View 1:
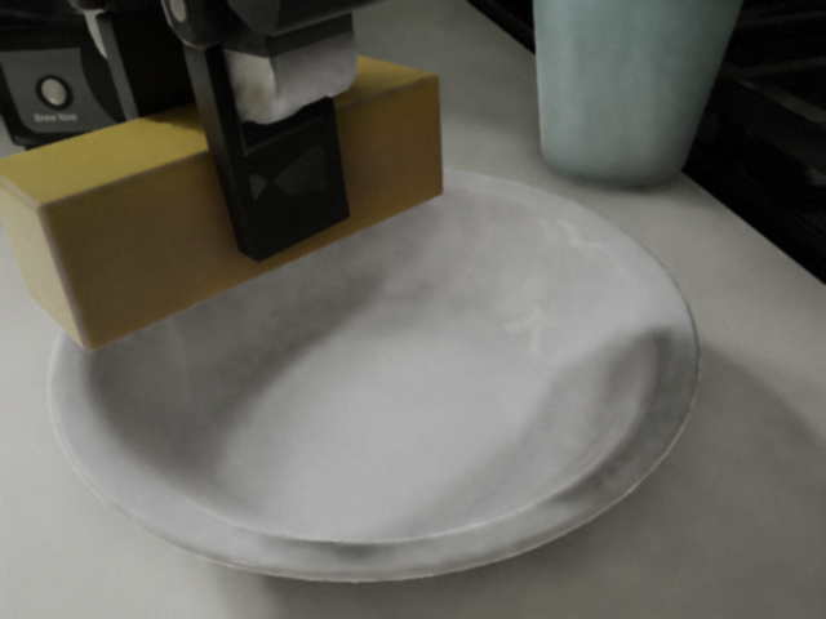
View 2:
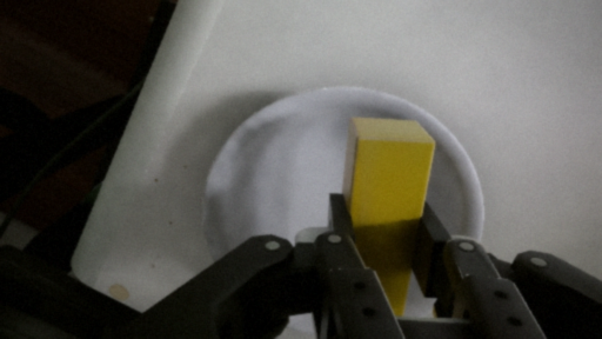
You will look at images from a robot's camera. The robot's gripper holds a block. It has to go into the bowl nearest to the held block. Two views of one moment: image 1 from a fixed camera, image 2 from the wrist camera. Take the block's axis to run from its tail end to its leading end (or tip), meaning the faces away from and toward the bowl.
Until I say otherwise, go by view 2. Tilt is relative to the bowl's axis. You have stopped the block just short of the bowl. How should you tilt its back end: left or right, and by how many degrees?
Left, 4°

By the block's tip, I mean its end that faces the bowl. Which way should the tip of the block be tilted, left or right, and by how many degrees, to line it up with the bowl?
Right, 4 degrees

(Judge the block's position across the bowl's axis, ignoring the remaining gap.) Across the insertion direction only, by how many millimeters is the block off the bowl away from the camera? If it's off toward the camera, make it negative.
-17.8 mm

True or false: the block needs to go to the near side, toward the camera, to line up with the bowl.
False

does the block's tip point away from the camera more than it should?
no

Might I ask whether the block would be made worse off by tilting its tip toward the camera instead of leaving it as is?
Yes
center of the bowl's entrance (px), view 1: [373, 306]
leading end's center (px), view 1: [255, 242]
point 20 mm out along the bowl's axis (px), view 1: [369, 227]
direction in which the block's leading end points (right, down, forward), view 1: [0.06, 0.84, 0.54]
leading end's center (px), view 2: [370, 210]
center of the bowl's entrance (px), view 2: [339, 227]
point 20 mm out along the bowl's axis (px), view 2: [339, 248]
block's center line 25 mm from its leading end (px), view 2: [381, 242]
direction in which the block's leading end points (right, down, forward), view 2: [0.01, -0.37, 0.93]
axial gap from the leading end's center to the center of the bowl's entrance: 19.9 mm
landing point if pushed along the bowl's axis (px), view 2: [367, 192]
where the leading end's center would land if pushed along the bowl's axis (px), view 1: [268, 321]

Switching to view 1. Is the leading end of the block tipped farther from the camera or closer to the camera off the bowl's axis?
closer

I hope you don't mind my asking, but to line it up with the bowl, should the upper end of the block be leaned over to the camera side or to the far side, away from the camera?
Camera side

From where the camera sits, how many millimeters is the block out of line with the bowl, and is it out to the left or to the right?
23.2 mm, to the left

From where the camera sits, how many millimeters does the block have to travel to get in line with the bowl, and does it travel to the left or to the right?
23.2 mm, to the right

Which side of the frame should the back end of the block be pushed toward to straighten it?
Right

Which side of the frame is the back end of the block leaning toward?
Left
